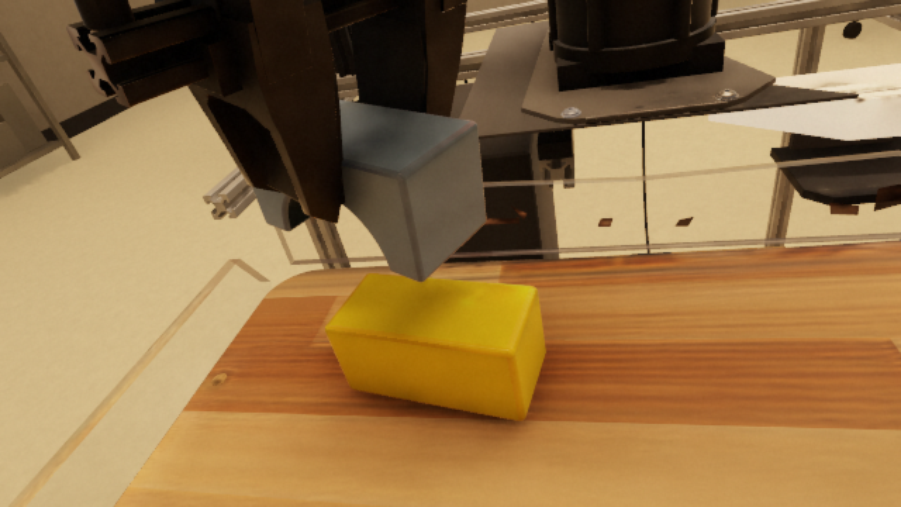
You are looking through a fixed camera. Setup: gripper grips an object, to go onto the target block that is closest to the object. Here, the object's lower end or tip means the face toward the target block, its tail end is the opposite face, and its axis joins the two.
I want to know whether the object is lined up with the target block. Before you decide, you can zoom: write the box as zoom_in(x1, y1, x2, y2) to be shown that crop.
zoom_in(140, 57, 590, 507)
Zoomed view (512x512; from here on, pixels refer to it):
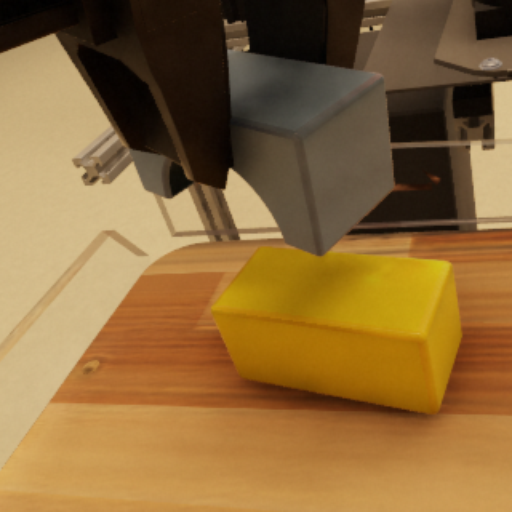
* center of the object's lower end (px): (264, 190)
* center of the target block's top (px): (328, 283)
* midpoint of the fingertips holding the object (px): (245, 125)
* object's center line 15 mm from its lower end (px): (250, 137)
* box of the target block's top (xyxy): [205, 243, 453, 338]
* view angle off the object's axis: 58°
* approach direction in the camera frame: [0.20, 0.82, 0.54]
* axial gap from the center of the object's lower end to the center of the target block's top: 27 mm
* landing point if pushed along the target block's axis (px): (291, 274)
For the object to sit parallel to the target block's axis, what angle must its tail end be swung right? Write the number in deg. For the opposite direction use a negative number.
-3
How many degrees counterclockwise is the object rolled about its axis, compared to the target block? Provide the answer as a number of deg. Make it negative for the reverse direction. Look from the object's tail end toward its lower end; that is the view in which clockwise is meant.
-14
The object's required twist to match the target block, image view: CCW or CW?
CCW
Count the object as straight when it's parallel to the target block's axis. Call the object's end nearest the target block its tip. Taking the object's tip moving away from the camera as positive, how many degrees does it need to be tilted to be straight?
-4°
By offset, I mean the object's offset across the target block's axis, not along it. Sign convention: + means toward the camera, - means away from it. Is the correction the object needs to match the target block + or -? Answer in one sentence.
The correction is +.
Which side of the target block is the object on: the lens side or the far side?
the far side
